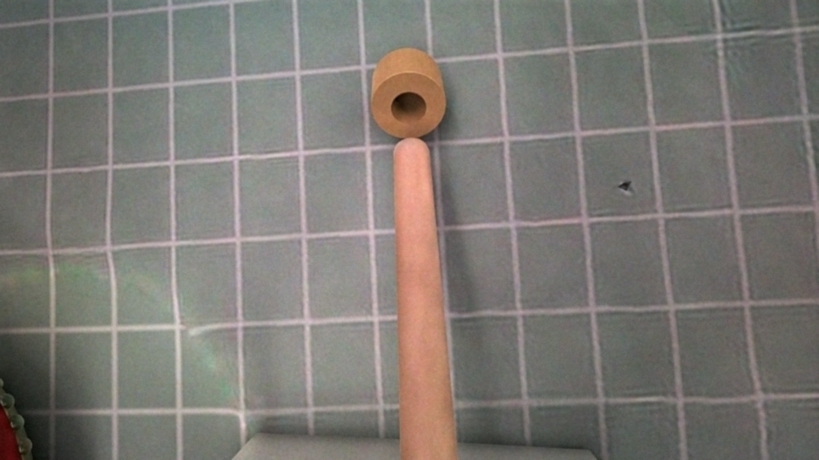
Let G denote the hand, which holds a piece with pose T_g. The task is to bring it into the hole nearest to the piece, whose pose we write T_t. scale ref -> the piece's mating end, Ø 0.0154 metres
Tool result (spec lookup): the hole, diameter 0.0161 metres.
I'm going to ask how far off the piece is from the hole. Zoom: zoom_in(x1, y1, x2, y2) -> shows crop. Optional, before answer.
zoom_in(270, 90, 510, 330)
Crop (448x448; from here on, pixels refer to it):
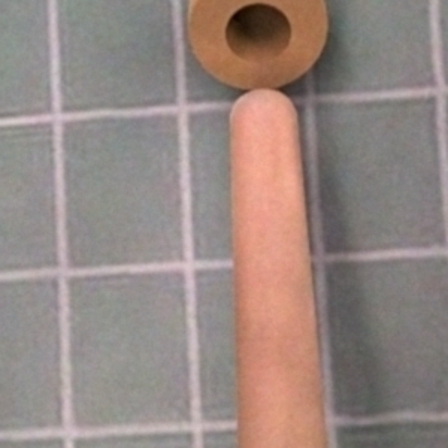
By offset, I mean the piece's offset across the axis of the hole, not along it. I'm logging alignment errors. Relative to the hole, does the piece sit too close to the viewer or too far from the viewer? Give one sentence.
It sits too far from the viewer.
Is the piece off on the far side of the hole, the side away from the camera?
Yes
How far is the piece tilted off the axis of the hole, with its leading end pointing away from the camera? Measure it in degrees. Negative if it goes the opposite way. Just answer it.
-6
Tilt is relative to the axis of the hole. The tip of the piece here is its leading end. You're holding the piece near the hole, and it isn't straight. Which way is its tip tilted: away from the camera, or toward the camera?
toward
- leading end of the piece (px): [262, 105]
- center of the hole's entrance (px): [258, 34]
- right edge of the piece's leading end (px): [291, 103]
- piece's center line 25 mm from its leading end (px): [267, 192]
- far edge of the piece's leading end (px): [263, 125]
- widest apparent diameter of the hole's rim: 66 px
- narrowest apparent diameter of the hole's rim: 59 px
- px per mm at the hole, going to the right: 4.1
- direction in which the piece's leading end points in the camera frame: [-0.04, -0.86, 0.50]
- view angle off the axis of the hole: 33°
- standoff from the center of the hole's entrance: 19.8 mm
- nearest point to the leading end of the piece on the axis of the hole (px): [261, 85]
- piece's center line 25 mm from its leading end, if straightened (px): [267, 183]
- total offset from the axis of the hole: 5.8 mm
